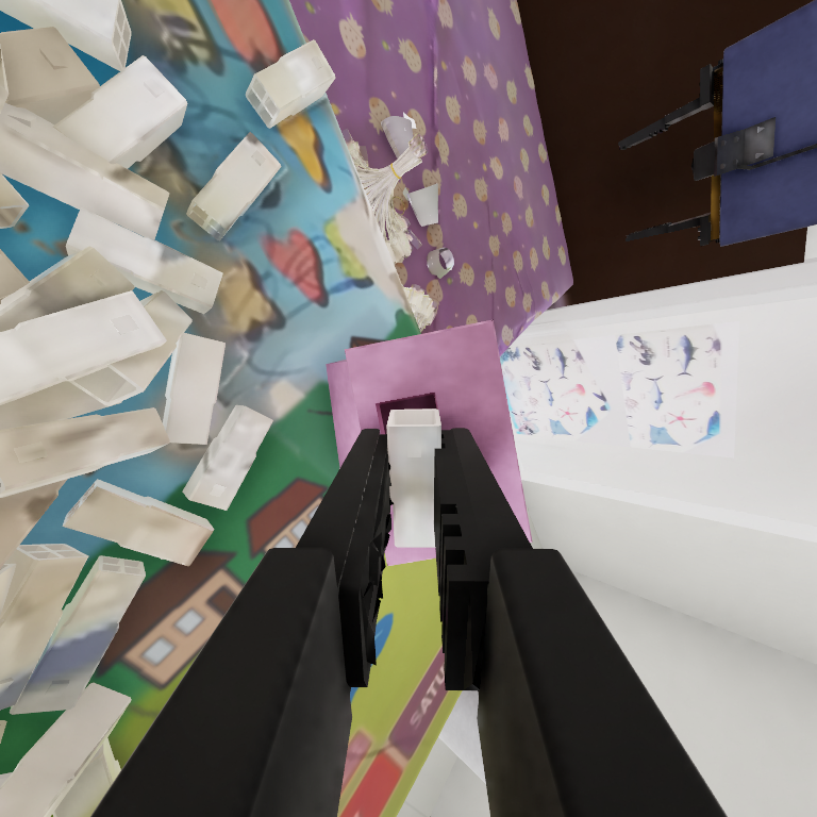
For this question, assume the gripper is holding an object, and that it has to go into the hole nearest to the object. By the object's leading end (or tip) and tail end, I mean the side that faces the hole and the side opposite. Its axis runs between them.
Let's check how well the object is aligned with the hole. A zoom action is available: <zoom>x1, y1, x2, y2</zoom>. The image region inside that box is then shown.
<zoom>280, 320, 550, 590</zoom>
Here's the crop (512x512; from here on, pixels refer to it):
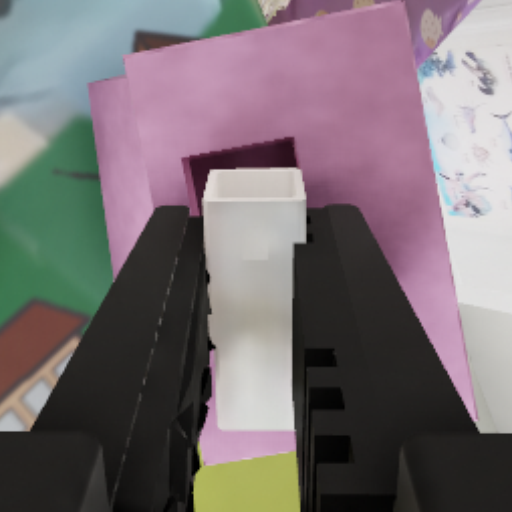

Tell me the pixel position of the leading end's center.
[257, 278]

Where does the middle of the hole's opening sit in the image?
[260, 271]

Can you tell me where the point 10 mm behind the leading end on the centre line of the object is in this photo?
[256, 326]

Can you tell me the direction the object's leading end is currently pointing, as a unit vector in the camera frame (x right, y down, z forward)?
[0.03, -0.31, 0.95]

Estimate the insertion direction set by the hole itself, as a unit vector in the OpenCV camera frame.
[0.04, -0.05, 1.00]

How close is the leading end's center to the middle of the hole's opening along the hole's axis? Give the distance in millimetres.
Can't tell exactly when looking along the axis: roughly 0 to 10 mm. A side view would settle it.

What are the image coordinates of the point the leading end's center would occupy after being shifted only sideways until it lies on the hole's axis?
[260, 277]

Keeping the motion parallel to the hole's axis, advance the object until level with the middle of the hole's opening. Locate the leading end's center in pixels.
[257, 271]

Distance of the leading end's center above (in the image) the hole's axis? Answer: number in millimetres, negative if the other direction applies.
0.0

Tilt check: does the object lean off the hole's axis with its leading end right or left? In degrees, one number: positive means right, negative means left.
-1

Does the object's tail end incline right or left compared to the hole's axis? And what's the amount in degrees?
right, 1°

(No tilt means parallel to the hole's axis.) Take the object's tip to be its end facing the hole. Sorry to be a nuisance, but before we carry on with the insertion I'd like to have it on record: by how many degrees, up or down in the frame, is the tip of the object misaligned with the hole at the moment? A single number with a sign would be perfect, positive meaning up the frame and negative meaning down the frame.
+15°

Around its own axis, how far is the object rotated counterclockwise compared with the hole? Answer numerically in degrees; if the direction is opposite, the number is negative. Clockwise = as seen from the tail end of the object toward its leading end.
-10

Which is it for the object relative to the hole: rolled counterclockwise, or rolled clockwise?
clockwise

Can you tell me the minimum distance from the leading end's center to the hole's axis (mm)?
0.4 mm
